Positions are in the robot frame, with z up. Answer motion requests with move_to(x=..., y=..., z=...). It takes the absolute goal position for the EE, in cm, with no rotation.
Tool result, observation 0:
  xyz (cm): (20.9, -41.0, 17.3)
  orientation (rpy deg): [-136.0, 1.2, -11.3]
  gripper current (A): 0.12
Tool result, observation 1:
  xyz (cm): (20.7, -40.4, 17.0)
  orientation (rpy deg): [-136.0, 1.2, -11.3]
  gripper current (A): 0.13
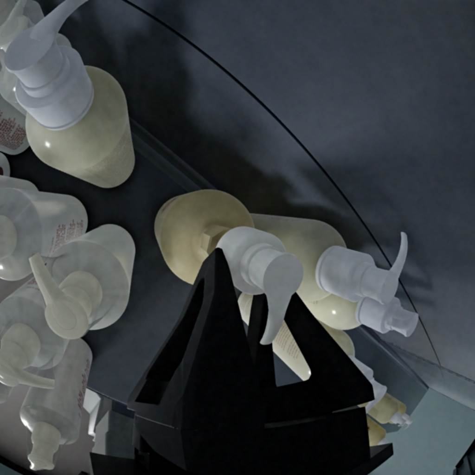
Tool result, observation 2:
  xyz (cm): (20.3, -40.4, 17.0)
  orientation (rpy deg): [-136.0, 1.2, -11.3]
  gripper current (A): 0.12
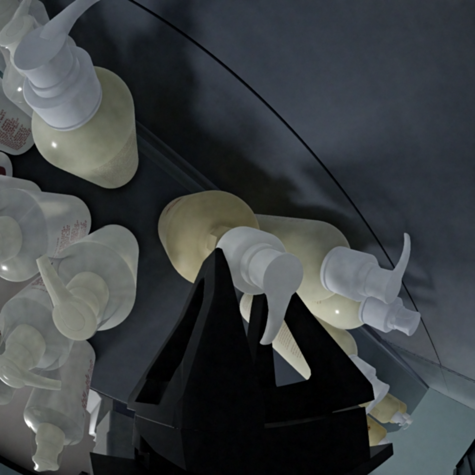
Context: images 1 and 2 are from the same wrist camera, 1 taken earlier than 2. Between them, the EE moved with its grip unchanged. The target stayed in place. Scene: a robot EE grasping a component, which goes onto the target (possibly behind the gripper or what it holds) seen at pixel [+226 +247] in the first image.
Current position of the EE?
(20.3, -40.4, 17.0)

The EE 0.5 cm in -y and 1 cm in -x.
move_to(x=19.3, y=-40.9, z=17.0)

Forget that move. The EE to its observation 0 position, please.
move_to(x=20.9, y=-41.0, z=17.3)
